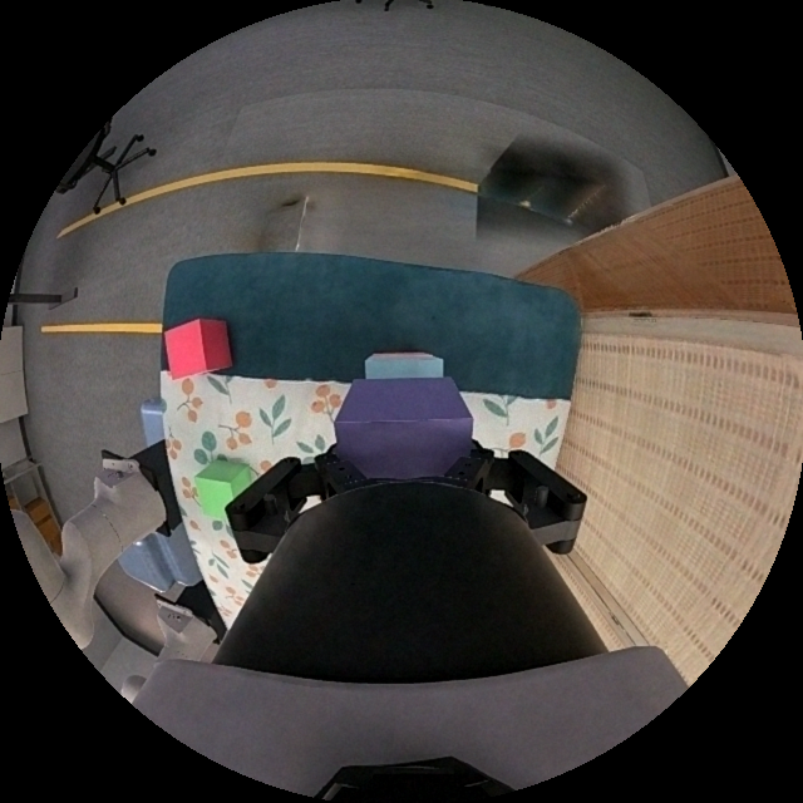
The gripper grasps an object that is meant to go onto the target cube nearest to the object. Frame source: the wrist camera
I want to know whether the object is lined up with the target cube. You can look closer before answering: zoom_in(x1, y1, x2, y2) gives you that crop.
zoom_in(300, 300, 490, 490)
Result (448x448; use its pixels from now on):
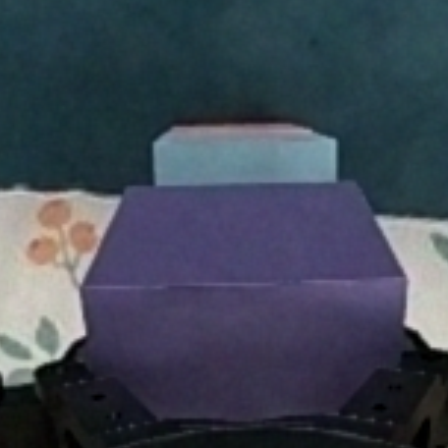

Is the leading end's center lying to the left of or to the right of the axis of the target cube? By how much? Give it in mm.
4 mm left

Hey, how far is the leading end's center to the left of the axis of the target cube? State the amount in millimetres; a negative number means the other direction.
+4

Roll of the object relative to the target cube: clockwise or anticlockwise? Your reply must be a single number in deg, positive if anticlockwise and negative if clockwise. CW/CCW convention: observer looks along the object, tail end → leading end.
+1

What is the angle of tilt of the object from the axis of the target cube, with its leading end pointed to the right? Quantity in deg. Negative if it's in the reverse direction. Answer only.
+3

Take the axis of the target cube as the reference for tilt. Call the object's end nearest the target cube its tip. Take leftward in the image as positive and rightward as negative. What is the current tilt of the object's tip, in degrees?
-3°

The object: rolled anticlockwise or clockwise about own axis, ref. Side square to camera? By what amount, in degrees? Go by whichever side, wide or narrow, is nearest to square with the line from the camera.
1° anticlockwise

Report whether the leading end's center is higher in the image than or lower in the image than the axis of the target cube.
lower

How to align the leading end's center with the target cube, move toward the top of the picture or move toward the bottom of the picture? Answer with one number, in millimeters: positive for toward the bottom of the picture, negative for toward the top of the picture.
-10

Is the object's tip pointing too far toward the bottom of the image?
No

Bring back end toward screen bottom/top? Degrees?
Toward screen top, 10°

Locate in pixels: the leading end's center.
[244, 286]

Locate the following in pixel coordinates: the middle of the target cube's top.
[247, 231]

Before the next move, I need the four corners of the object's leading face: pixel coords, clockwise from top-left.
[125, 186], [355, 179], [347, 372], [147, 378]

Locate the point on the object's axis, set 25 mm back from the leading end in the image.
[244, 324]

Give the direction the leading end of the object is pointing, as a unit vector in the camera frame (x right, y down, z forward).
[0.00, -0.38, 0.92]

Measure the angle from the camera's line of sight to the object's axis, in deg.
27

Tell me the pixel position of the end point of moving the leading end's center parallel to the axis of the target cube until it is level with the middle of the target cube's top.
[237, 257]
